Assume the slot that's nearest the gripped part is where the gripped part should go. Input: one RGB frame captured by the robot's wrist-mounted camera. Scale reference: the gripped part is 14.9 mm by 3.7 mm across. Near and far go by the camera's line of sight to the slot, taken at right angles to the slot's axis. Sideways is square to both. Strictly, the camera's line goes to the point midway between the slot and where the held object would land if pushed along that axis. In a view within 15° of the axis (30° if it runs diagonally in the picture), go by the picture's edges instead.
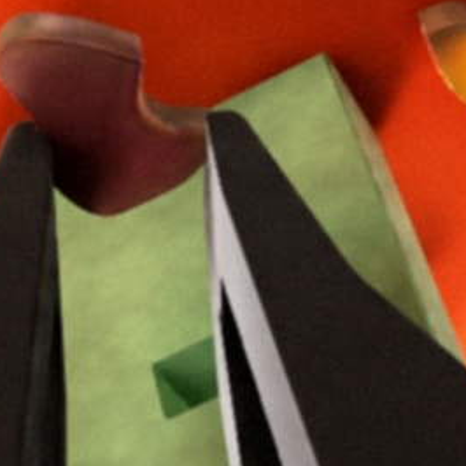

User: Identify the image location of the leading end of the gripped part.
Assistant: (161, 183)
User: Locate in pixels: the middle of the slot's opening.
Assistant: (238, 354)
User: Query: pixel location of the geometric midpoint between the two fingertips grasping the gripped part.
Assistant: (128, 167)
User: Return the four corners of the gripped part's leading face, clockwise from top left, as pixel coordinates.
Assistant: (102, 200), (216, 140), (220, 167), (105, 227)
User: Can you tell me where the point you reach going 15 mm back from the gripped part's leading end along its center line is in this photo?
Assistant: (66, 74)
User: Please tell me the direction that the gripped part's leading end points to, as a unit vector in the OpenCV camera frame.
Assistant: [0.49, 0.60, 0.63]
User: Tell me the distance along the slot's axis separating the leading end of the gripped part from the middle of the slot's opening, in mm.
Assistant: 29 mm
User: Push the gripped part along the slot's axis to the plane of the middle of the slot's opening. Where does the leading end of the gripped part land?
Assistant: (285, 344)
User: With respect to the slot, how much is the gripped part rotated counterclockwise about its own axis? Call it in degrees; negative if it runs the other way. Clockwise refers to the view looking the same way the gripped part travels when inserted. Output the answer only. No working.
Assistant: -4
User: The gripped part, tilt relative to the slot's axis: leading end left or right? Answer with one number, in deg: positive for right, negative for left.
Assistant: 3
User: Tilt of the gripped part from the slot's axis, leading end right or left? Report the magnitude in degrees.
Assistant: Right, 3 deg
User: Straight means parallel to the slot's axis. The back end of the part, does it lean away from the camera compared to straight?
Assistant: Yes
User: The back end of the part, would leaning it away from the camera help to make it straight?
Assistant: No
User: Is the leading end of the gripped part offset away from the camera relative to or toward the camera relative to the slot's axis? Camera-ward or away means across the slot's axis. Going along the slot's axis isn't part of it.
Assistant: Toward
